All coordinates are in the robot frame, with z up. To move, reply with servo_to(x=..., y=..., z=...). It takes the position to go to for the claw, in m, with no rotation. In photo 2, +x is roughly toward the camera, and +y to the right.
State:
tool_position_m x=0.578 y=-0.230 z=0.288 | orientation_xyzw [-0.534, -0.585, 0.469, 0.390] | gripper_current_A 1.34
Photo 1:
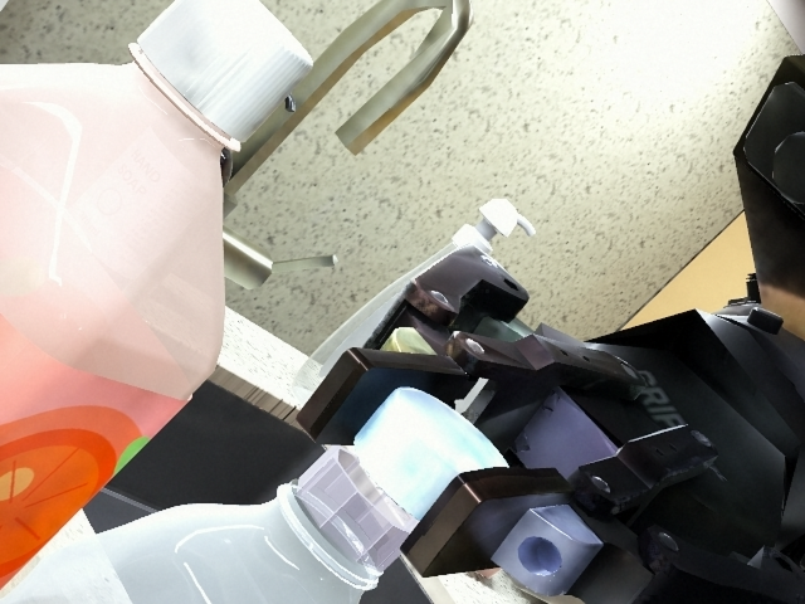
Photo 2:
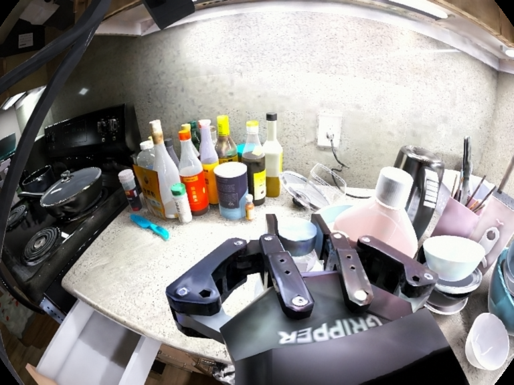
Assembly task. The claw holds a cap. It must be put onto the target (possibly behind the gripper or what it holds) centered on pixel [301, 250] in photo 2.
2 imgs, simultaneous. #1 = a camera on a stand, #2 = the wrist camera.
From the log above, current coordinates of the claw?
x=0.578 y=-0.230 z=0.288
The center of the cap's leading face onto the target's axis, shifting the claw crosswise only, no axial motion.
servo_to(x=0.579, y=-0.224, z=0.288)
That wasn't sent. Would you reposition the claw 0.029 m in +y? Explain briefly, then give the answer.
Now at x=0.578 y=-0.230 z=0.288
Move by x=0.000 y=0.029 z=0.000
x: 0.578 + 0.000 = 0.578
y: -0.230 + 0.029 = -0.201
z: 0.288 + 0.000 = 0.288
Answer: servo_to(x=0.578, y=-0.201, z=0.288)
